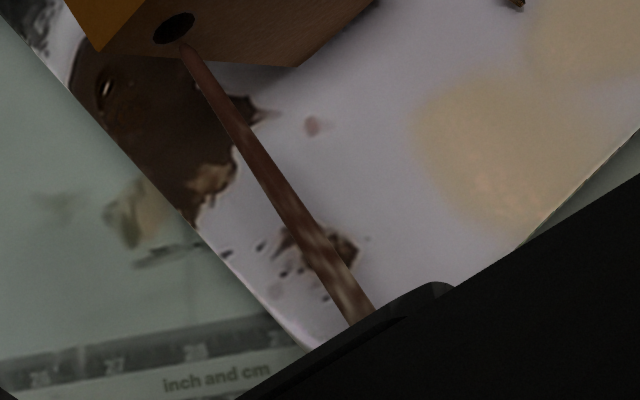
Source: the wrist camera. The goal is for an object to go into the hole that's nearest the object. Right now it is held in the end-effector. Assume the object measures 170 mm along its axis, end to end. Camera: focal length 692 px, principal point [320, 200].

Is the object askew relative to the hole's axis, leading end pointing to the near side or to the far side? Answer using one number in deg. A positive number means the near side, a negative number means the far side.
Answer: 4.4
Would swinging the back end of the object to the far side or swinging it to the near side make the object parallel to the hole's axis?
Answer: near side
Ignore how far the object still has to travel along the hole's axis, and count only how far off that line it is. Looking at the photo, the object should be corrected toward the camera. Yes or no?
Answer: Yes
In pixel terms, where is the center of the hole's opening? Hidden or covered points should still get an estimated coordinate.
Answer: [174, 28]
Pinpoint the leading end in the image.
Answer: [182, 45]
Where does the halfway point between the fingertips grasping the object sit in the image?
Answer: [407, 381]
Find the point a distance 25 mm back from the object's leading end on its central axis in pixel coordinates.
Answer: [256, 156]
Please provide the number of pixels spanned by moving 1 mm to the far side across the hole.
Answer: 2.6
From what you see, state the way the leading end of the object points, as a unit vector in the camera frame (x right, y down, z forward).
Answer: [-0.55, -0.83, 0.07]
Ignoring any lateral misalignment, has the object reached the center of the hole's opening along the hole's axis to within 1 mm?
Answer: yes
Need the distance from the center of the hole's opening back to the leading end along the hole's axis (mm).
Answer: 0.8
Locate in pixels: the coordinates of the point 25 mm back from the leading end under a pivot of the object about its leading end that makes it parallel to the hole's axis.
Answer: [255, 154]
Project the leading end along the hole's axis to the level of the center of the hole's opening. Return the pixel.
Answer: [180, 42]
